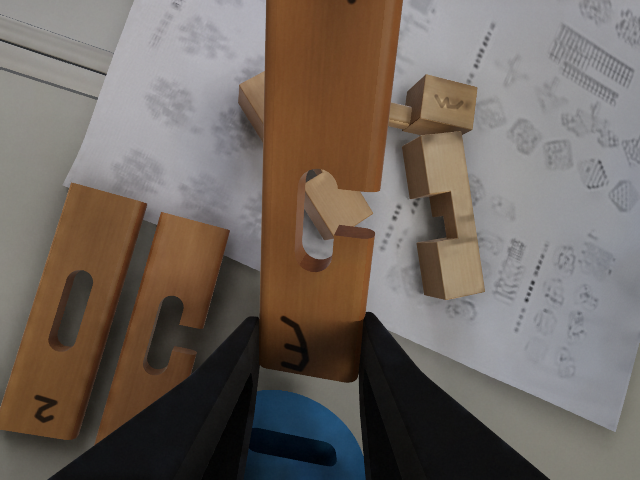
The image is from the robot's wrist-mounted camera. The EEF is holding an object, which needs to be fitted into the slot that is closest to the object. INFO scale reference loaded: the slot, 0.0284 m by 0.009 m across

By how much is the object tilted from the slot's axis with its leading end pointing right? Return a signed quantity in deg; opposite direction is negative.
15
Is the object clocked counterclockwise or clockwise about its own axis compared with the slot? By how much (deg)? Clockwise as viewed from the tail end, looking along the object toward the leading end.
clockwise, 15°
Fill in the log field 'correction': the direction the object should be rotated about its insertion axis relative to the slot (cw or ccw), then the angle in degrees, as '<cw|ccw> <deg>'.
ccw 15
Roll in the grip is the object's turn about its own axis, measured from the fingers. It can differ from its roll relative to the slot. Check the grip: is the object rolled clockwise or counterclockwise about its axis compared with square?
clockwise
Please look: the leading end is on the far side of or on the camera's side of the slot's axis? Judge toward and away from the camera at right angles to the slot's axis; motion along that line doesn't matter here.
camera's side
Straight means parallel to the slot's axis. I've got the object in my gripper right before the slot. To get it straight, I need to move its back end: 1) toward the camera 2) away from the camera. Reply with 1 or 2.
2
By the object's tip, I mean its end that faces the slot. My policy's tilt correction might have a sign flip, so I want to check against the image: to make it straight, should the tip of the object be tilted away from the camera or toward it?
The tip should be tilted toward the camera.
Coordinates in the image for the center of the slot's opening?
(292, 446)
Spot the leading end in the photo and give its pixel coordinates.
(308, 365)
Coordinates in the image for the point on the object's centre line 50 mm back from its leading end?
(320, 189)
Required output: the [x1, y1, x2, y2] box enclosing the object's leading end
[258, 351, 358, 382]
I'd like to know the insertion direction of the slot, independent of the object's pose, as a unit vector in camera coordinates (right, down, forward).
[-0.33, 0.89, 0.31]
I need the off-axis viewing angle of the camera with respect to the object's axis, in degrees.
53°
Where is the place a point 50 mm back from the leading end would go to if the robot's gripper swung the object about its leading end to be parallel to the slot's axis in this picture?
(376, 199)
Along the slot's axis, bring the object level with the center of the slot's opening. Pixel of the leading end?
(276, 443)
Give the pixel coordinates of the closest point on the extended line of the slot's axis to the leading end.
(324, 370)
